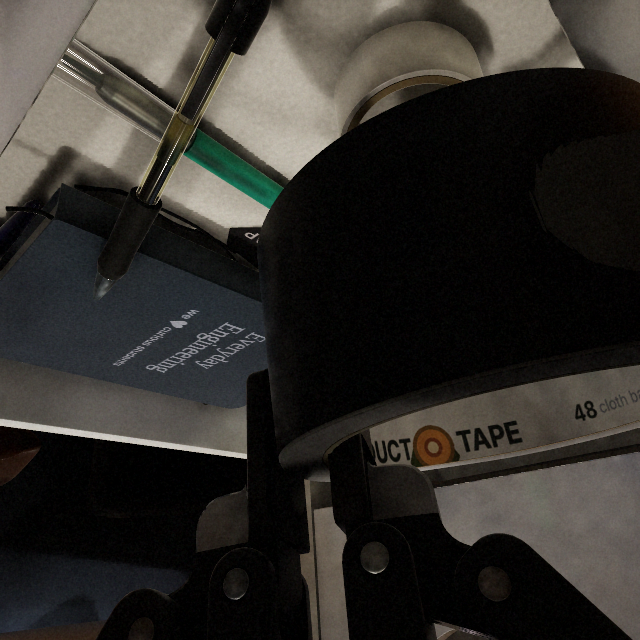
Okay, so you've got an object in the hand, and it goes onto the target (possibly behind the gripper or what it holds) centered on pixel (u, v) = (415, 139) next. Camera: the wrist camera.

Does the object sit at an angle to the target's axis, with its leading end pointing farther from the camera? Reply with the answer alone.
No

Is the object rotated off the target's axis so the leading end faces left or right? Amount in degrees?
3° left

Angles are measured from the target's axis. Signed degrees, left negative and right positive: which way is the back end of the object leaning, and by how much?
+3°

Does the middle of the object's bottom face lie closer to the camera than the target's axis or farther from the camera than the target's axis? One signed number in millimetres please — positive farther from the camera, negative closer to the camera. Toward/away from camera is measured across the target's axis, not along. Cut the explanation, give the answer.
-12.8

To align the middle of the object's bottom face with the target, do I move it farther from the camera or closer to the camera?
Farther
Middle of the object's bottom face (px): [452, 235]
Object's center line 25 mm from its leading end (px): [480, 326]
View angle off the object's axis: 60°
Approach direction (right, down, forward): [-0.07, -0.89, 0.45]
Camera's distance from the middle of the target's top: 17.0 cm
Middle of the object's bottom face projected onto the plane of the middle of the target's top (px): [422, 103]
